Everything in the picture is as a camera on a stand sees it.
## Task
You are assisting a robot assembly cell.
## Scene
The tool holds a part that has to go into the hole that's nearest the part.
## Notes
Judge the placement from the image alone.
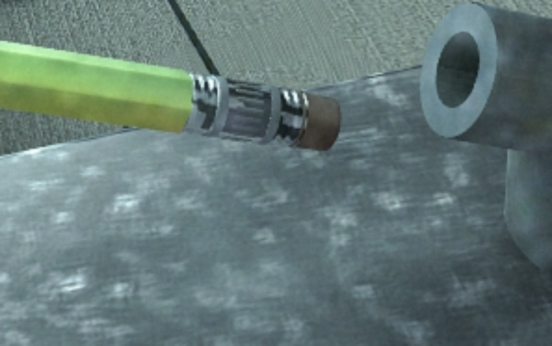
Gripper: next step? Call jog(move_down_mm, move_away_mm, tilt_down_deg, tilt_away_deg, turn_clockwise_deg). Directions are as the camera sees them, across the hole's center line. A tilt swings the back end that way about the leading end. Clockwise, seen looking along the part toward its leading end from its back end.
jog(-9.4, -1.1, -1, -1, 0)

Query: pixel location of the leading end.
(330,124)

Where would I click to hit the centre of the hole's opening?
(456,69)

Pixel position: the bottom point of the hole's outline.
(449,108)

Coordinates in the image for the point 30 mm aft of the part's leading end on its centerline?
(95,88)

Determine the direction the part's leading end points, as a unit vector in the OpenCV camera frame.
[0.93, 0.13, 0.35]

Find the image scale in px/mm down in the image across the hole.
8.0

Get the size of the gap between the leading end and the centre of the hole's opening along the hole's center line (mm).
15.5 mm

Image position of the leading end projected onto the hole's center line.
(348,48)

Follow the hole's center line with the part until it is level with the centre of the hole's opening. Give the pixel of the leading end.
(438,142)
